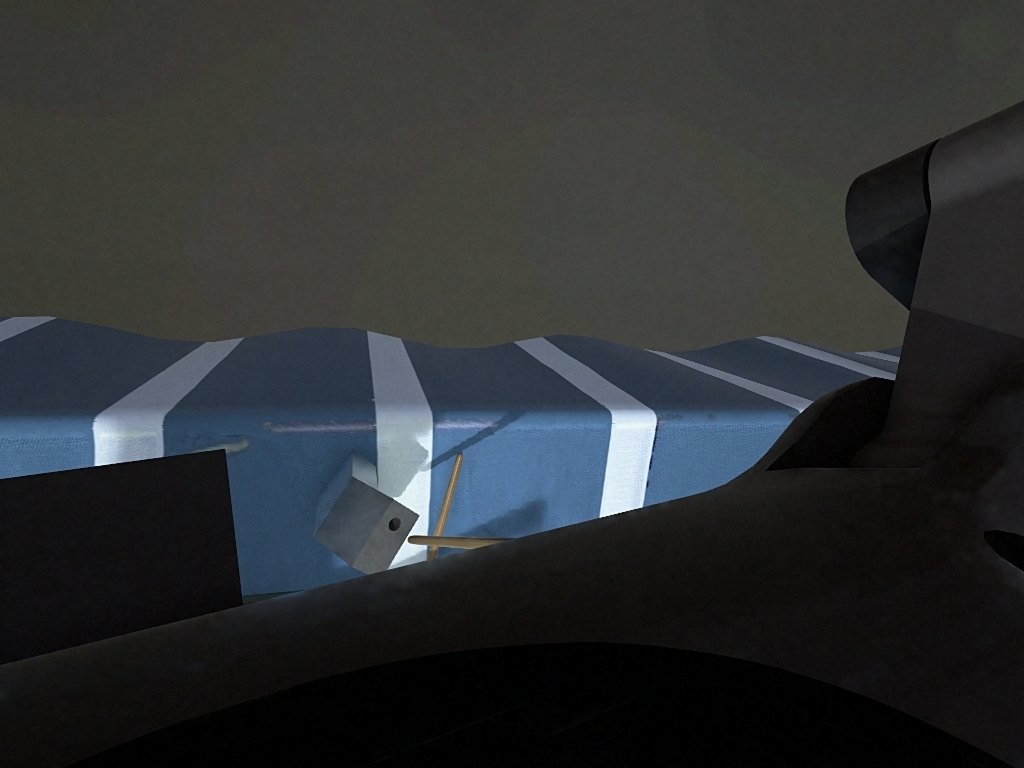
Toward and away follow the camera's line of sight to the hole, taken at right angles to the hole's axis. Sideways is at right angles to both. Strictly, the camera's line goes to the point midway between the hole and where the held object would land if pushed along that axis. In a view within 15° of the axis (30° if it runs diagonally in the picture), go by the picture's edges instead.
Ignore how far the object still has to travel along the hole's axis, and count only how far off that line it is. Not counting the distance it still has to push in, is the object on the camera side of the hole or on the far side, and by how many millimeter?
On the far side, 11 mm.

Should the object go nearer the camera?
Yes

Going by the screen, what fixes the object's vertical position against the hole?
Bring it higher

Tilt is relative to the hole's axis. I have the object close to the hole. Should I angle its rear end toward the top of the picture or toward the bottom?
Bottom

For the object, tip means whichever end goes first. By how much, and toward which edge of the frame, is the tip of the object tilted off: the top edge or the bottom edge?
16° toward the bottom edge

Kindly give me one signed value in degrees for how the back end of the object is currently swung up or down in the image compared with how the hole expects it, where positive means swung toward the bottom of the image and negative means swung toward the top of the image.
-16°
